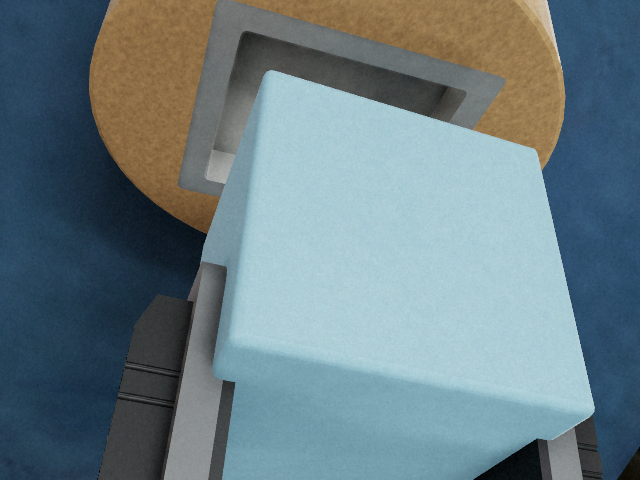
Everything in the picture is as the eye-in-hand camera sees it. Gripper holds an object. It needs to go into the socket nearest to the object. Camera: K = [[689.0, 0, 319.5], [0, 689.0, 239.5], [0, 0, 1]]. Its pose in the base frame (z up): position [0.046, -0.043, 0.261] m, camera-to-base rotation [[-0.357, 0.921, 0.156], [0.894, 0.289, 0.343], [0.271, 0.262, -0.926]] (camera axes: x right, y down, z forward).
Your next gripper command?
Swing the object's rear end 4 degrees away from the camera, pivoting on its leading end. Twist it 2 degrees counterclockwise, as seen from its rear end. Shift the object 7.3 mm left and 17.0 mm away from the camera. Then guide it straight in.

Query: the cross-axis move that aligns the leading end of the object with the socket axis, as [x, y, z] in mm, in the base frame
[13.4, 0.9, -12.7]

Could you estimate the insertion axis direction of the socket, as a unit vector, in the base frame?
[-0.69, 0.00, -0.73]

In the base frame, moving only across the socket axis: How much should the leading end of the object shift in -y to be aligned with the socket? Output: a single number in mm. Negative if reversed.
-0.9

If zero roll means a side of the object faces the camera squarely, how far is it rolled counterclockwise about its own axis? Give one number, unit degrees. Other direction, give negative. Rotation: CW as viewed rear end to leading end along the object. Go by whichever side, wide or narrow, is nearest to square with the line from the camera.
-21

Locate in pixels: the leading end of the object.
[355, 200]

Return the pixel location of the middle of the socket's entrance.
[324, 139]

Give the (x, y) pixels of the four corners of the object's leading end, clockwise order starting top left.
[266, 64], [539, 147], [416, 294], [203, 244]

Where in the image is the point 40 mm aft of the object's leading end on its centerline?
[354, 389]

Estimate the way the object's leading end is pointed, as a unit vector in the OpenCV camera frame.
[0.04, -0.78, 0.62]

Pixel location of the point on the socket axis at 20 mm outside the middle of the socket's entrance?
[320, 205]

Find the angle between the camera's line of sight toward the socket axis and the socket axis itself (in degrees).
47 degrees

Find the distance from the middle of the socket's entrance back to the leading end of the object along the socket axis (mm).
31.4 mm

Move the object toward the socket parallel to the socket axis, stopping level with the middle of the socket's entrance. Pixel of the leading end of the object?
[358, 87]

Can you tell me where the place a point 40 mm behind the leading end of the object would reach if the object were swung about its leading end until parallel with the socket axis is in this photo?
[350, 396]
